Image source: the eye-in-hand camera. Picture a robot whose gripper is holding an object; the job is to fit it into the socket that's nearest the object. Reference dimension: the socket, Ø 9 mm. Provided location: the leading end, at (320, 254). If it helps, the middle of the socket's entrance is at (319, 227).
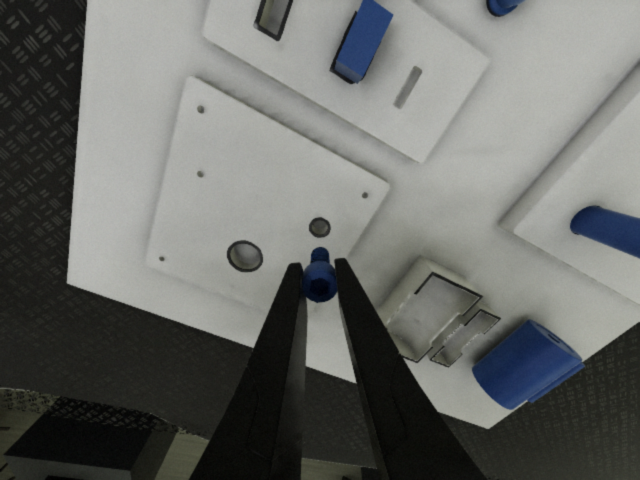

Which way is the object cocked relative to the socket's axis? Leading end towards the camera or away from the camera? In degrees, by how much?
5 degrees away
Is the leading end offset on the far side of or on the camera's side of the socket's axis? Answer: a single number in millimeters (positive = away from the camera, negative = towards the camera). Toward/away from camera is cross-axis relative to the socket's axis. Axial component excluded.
0.4
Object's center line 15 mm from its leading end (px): (320, 269)
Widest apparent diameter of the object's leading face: 18 px
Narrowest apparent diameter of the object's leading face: 16 px
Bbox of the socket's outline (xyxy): [311, 220, 327, 235]
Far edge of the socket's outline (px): (319, 235)
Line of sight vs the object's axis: 23 degrees
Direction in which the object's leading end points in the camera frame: [0.00, -0.34, 0.94]
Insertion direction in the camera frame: [0.00, -0.42, 0.91]
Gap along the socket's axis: 31.7 mm
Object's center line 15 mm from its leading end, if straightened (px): (320, 272)
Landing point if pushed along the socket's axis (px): (320, 228)
